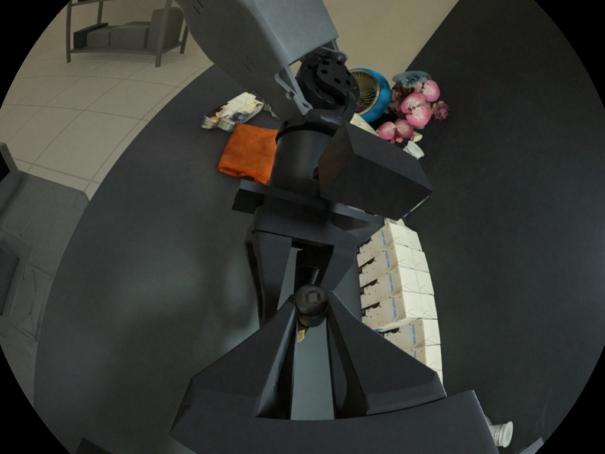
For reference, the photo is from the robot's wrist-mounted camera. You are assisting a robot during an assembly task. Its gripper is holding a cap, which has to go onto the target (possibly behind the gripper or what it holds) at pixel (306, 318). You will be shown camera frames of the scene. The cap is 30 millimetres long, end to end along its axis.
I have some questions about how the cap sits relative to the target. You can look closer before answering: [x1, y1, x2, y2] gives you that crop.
[270, 270, 370, 370]
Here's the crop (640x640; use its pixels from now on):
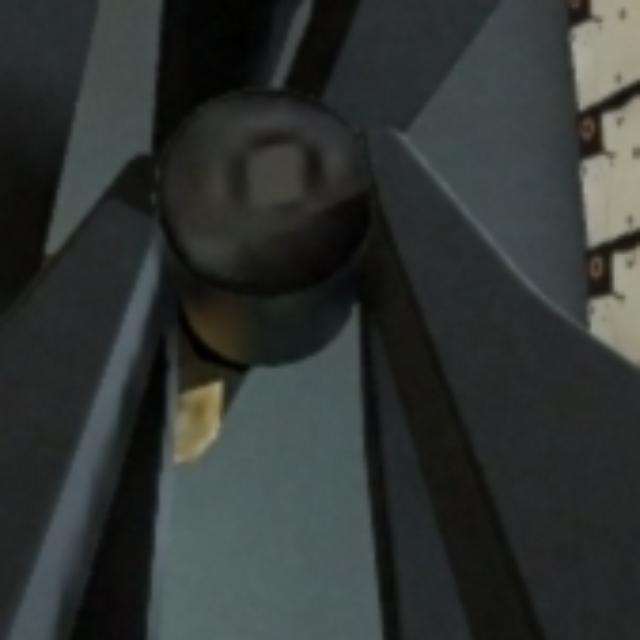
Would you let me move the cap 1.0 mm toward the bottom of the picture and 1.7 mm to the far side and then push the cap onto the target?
Not yet. That move goes the wrong way. Tilt the cap's rear end 12° toward the bottom of the picture and 24° to the far side, pivoting on its leading end. Move the cap 1.0 mm toward the bottom of the picture and 1.7 mm to the near side. Then slide it straight on.
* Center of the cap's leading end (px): [269, 283]
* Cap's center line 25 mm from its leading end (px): [265, 204]
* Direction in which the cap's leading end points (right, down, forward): [0.05, 0.59, 0.81]
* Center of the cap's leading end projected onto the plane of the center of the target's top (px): [246, 293]
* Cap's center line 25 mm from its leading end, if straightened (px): [418, 215]
